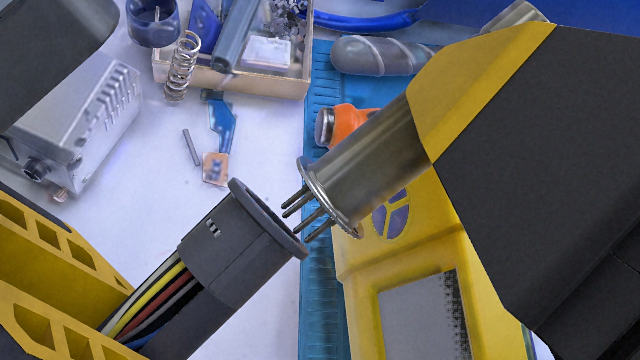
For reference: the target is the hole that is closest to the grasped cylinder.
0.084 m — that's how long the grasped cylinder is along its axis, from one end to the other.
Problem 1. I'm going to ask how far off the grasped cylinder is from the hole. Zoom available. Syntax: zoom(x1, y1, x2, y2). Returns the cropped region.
zoom(220, 130, 440, 350)
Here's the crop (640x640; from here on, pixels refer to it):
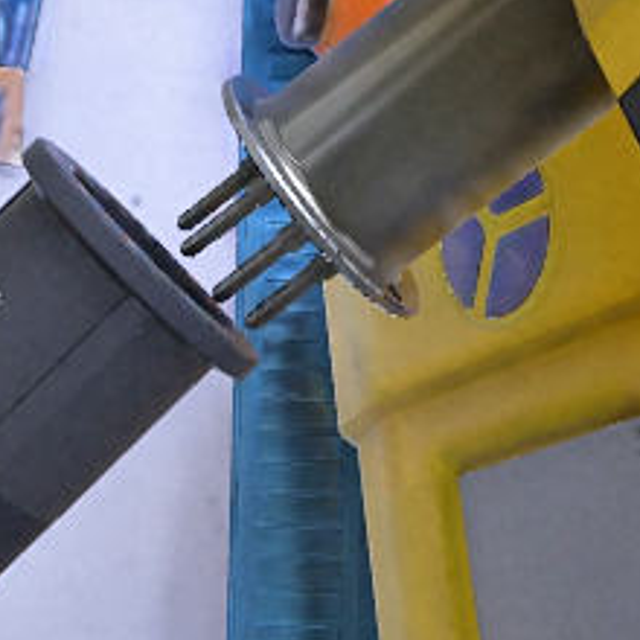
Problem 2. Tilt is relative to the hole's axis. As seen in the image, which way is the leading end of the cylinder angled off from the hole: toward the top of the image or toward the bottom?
top
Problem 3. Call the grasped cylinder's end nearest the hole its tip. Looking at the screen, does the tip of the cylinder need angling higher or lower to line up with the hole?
Lower
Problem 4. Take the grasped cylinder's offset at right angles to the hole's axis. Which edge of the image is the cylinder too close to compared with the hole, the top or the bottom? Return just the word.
bottom
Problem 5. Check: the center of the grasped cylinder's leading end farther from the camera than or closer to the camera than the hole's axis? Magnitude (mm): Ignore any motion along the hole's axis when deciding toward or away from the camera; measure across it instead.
Unclear from this view: somewhere between 2.0 mm farther and 19.0 mm farther. A closer look or another angle would help.
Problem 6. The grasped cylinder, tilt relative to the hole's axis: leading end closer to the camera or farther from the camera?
Farther
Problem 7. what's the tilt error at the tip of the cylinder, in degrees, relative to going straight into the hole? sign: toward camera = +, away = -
-13°
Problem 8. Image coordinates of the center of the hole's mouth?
(151, 248)
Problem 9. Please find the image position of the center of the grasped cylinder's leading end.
(217, 276)
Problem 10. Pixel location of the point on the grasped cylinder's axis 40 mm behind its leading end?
(543, 21)
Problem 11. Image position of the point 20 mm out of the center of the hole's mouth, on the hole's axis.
(301, 101)
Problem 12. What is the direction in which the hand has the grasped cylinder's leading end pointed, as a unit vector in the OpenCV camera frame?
[-0.77, 0.61, 0.19]
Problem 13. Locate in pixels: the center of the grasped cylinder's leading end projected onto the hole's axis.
(169, 230)
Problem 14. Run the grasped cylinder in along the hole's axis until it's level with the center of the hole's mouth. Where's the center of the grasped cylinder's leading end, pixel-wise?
(200, 294)
